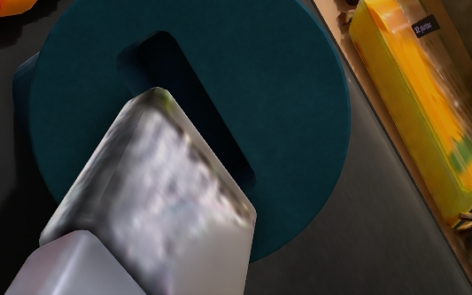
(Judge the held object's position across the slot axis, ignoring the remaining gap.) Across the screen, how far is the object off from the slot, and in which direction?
2.3 mm to the right
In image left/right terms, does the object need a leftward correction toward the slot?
Yes
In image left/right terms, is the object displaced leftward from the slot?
No
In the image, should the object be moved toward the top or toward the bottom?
Top
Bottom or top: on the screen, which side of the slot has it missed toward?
bottom
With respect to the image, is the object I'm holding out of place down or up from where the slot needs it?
down
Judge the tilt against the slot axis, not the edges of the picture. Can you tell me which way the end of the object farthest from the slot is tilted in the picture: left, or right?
Left
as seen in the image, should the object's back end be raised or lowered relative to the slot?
it should be raised.
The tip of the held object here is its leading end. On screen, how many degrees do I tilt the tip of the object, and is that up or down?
18°, down
